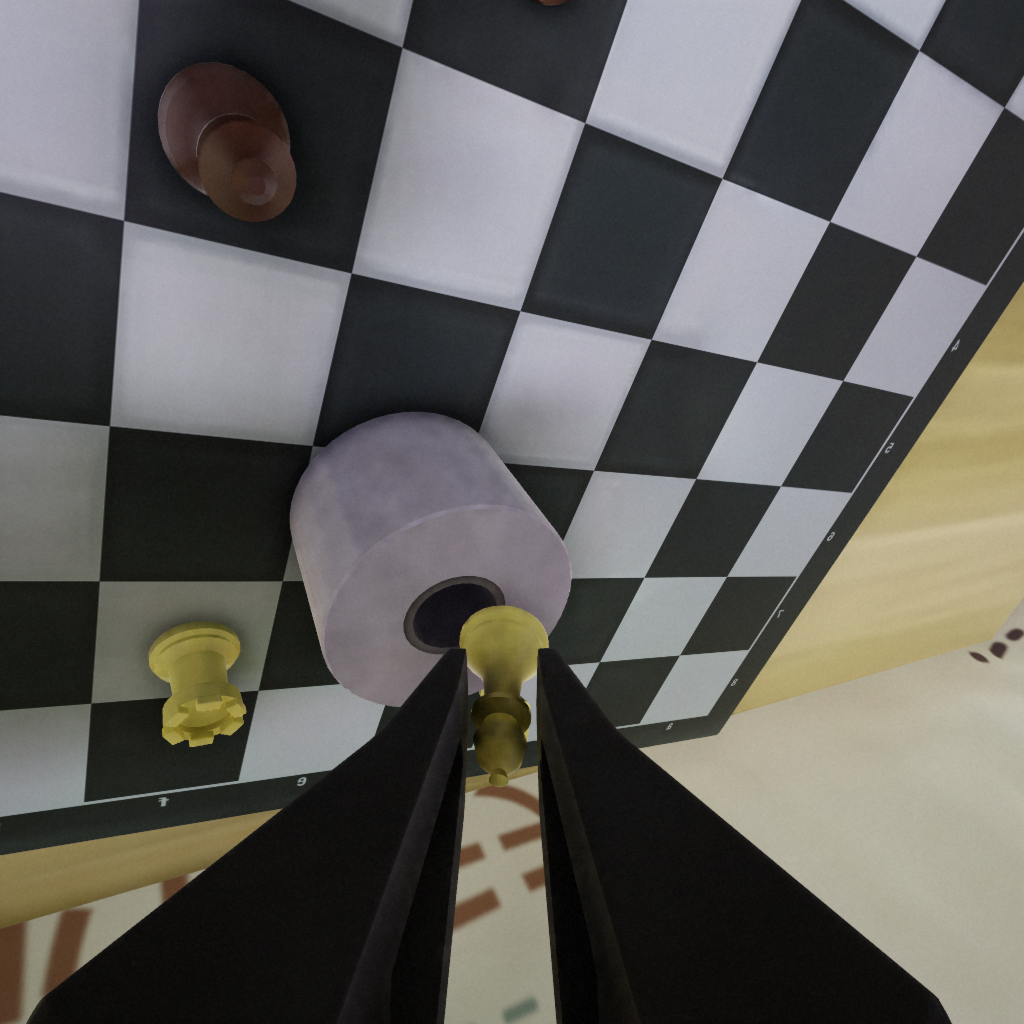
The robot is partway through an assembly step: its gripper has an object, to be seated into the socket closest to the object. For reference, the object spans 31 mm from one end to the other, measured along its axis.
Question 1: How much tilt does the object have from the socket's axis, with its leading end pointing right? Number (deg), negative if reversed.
19
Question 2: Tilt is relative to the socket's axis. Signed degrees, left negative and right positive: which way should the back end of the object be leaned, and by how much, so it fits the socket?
+19°
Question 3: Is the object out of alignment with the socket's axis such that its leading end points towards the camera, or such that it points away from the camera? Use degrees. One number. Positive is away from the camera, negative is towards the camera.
14
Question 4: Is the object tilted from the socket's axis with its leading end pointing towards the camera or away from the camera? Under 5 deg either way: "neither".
away
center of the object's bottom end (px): (504, 638)
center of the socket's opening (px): (455, 616)
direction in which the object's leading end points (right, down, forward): [-0.01, -0.50, 0.87]
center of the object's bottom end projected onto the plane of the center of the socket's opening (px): (485, 606)
